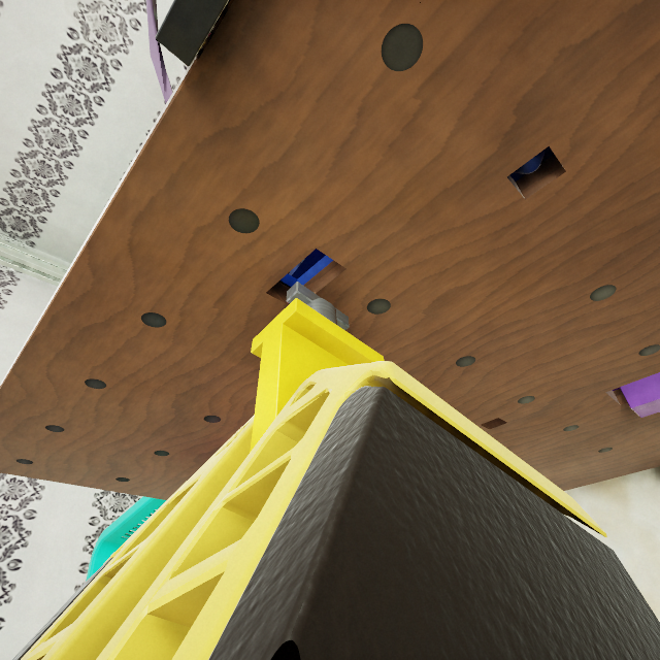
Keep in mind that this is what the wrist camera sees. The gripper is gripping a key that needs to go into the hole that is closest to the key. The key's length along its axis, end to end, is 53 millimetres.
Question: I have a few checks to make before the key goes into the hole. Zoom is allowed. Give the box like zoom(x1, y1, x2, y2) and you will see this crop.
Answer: zoom(200, 240, 390, 430)
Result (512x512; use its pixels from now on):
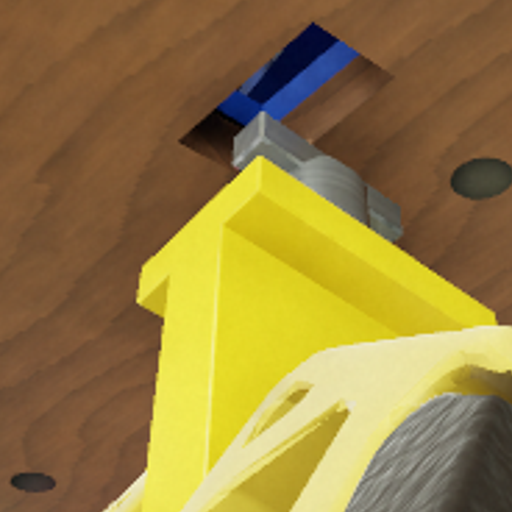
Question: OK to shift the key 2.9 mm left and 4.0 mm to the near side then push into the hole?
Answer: No. Tilt the key's tail end 11.3° to the far side, pivoting on its leading end. Then make that move, and guide it straight in.
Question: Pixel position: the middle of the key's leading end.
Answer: (319, 172)
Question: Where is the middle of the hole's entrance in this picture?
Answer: (283, 109)
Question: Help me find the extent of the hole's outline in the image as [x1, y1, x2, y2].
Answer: [179, 23, 393, 183]
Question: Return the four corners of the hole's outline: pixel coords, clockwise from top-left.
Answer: (179, 141), (313, 23), (393, 76), (257, 183)
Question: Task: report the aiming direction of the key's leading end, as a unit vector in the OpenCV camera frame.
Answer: [-0.04, -0.66, 0.75]
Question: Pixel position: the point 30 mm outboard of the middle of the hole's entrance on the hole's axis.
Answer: (289, 420)
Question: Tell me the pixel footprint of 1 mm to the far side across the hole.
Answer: 8.2
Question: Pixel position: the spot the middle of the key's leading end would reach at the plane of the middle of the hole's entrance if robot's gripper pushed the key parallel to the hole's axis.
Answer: (317, 140)
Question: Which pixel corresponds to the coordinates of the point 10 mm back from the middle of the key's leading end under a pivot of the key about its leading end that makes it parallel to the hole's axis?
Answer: (323, 265)
